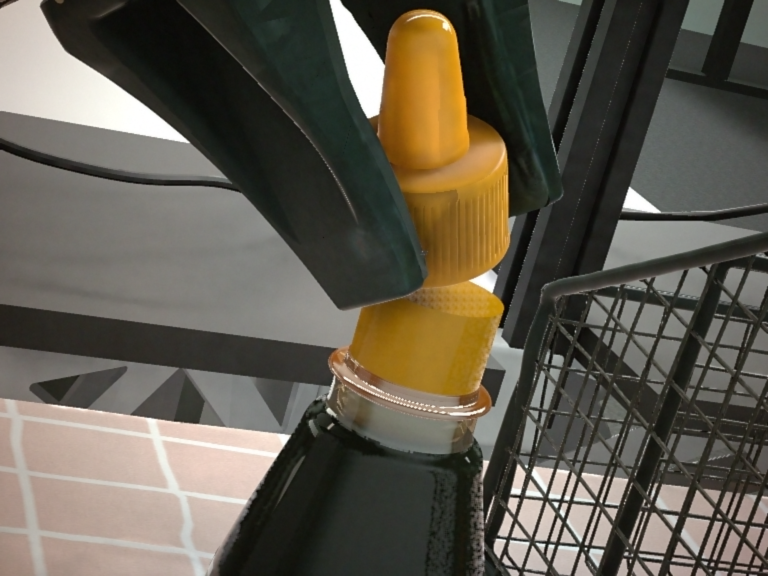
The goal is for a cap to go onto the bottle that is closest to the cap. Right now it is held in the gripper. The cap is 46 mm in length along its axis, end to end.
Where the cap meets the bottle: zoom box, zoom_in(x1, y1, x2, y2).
zoom_in(210, 0, 640, 430)
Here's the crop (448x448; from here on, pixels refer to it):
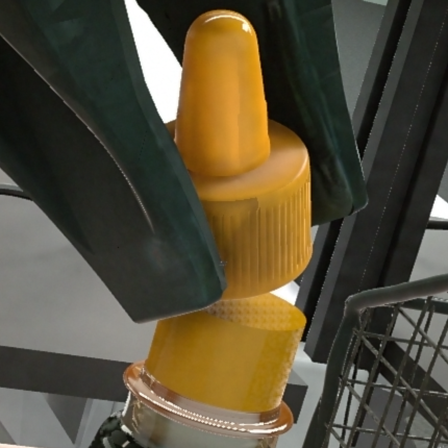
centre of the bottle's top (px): [237, 301]
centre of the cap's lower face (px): [221, 249]
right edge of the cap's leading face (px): [311, 258]
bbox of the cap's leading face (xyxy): [131, 200, 312, 302]
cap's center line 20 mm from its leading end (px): [221, 152]
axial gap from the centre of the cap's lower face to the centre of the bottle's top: 8.6 mm
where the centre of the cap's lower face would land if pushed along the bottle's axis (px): [208, 294]
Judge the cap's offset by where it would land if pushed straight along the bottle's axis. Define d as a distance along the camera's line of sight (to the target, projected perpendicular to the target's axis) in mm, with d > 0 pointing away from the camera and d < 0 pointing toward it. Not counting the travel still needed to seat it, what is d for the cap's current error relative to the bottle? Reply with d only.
-1.1
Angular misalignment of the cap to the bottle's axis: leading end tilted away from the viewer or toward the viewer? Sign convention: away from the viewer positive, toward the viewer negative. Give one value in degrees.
+20
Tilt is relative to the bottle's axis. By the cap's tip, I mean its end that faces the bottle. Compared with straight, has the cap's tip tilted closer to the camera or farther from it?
Farther from the camera.
